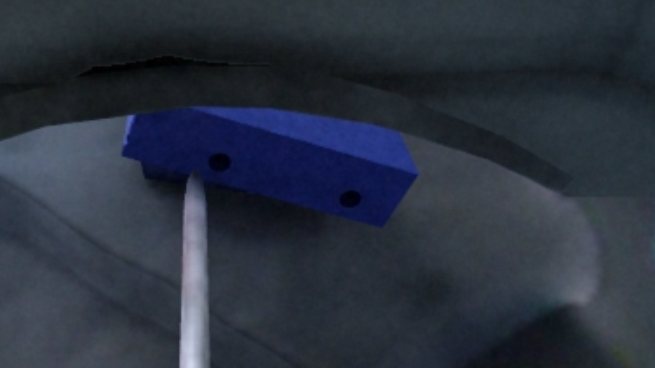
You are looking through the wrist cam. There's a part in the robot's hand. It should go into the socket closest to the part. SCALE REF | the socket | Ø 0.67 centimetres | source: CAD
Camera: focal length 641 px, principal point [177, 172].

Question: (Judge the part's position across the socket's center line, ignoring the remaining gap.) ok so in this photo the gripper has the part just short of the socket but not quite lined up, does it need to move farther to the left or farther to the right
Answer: farther to the right
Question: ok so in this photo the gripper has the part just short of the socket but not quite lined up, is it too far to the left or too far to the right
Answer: too far to the left
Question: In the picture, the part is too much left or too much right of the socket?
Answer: Too much left
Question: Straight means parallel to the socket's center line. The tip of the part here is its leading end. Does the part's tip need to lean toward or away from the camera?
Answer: It needs to lean toward the camera.
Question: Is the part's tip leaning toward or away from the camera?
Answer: It's leaning away from the camera.
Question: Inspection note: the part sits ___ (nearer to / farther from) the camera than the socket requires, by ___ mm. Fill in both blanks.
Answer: Nearer to, 2.6 mm
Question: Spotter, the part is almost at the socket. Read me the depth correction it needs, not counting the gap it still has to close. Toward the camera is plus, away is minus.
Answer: -2.6 mm
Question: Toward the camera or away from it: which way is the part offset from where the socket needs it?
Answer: Toward
